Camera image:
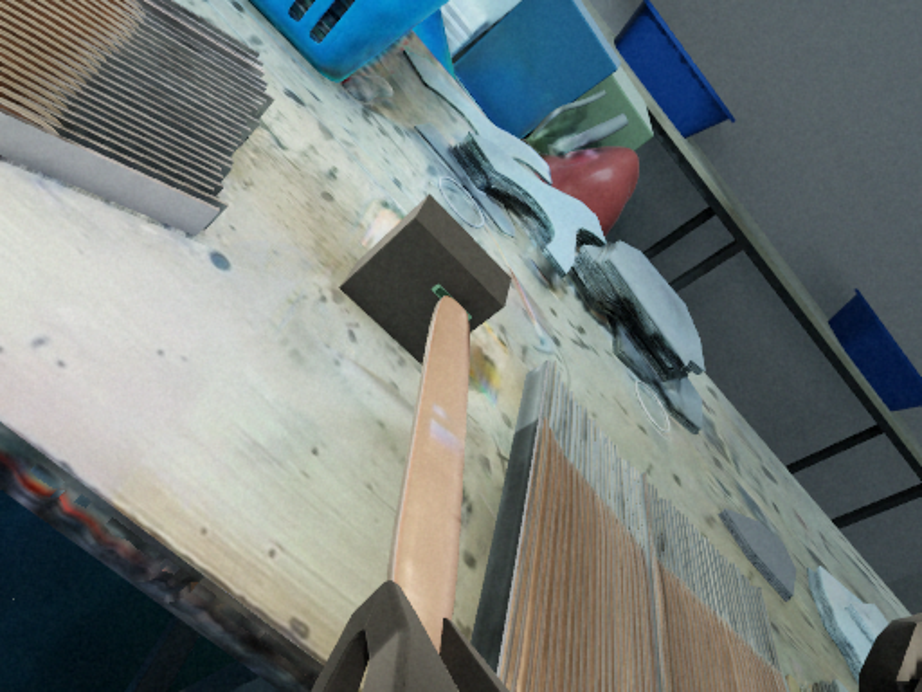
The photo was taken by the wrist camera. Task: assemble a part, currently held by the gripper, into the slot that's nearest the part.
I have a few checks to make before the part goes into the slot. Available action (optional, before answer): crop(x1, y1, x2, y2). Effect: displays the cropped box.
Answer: crop(370, 210, 560, 400)
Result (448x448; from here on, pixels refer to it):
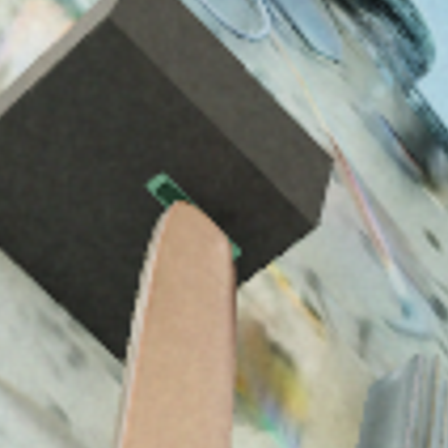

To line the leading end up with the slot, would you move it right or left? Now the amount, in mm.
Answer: Left, 1.0 mm

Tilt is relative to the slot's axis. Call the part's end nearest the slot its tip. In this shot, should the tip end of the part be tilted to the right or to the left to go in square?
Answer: It should be tilted to the right.

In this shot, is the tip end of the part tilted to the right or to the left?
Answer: It's tilted to the left.

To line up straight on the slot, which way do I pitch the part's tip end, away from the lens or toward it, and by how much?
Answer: Toward the lens, 6.2°

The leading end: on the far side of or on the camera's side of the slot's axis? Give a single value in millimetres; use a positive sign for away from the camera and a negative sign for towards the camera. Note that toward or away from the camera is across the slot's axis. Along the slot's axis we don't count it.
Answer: -4.2

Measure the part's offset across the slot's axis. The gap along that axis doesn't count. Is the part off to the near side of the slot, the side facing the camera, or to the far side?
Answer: near

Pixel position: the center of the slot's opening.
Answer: (194, 219)

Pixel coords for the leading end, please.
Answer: (199, 219)

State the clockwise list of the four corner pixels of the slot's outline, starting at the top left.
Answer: (153, 191), (167, 179), (235, 246), (220, 258)

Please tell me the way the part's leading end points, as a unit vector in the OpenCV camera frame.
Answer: [0.04, -0.47, 0.88]

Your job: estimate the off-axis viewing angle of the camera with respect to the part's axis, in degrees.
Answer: 24.8°

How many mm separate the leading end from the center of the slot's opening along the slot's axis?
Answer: 6.6 mm

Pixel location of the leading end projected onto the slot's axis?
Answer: (188, 234)

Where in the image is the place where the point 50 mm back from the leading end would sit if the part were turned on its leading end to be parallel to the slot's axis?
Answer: (151, 352)

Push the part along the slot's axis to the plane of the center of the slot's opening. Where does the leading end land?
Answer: (205, 204)
